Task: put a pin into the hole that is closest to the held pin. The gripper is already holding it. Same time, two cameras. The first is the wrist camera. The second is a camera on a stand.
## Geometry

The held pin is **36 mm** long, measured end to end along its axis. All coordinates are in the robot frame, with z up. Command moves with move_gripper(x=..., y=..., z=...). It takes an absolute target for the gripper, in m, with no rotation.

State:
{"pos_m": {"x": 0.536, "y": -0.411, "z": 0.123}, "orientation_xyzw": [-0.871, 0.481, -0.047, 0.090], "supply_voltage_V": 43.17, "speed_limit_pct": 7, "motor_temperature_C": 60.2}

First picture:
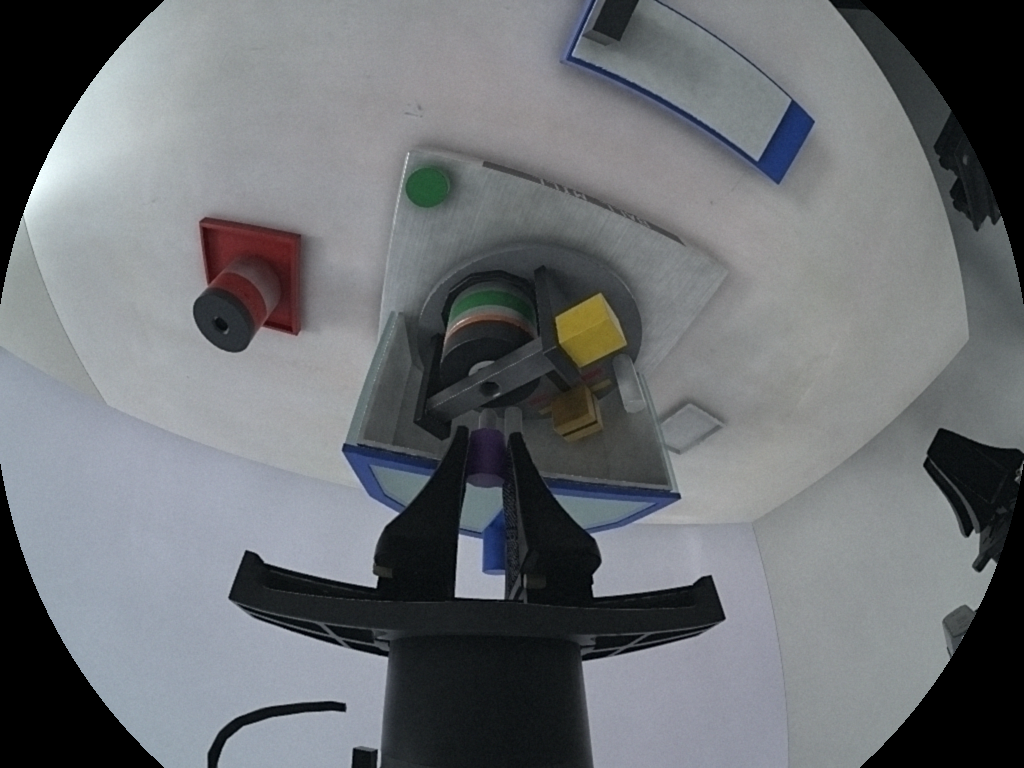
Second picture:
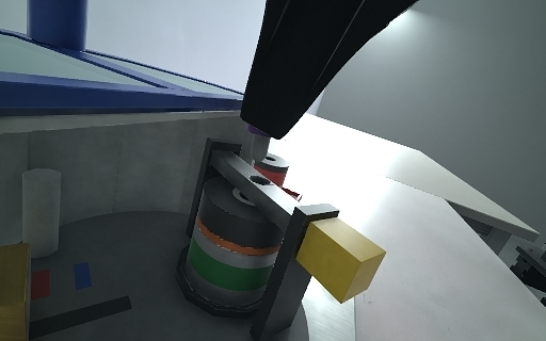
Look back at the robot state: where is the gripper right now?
{"x": 0.536, "y": -0.411, "z": 0.123}
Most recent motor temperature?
60.2 C
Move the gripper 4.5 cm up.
move_gripper(x=0.536, y=-0.411, z=0.168)
